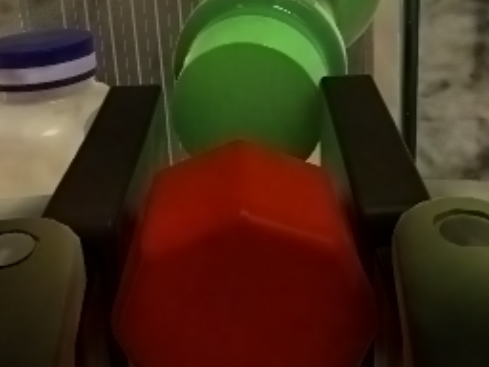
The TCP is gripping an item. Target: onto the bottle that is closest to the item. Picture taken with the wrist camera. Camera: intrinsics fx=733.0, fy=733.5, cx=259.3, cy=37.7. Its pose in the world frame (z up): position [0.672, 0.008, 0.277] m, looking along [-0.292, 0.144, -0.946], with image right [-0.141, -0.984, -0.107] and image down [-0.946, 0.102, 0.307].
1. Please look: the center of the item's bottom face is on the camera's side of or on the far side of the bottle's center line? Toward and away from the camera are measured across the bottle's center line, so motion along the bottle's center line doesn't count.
far side
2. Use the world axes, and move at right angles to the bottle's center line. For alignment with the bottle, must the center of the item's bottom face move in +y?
yes
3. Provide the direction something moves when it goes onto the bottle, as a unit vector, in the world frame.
[0.00, 0.00, -1.00]
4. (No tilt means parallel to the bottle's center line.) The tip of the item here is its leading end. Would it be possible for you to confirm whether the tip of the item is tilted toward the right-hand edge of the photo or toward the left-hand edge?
It is tilted toward the left-hand edge.
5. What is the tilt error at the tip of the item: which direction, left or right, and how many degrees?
Left, 7.1°
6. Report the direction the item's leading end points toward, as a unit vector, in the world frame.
[0.01, 0.13, -0.99]
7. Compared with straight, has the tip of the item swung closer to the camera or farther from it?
farther
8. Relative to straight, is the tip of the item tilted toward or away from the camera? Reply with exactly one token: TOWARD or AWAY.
AWAY
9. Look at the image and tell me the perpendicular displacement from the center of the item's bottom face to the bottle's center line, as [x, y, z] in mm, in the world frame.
[2.7, 3.0, 0.0]
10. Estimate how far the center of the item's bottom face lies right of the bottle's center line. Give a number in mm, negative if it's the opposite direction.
3.8
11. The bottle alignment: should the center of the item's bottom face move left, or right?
left
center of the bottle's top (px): (246, 115)
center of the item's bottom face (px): (244, 246)
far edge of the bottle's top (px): (229, 182)
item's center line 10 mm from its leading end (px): (245, 308)
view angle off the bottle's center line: 25.0°
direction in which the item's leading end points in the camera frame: [-0.02, -0.30, 0.95]
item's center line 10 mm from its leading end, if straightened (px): (231, 309)
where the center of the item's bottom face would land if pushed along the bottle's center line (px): (270, 131)
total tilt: 7.5°
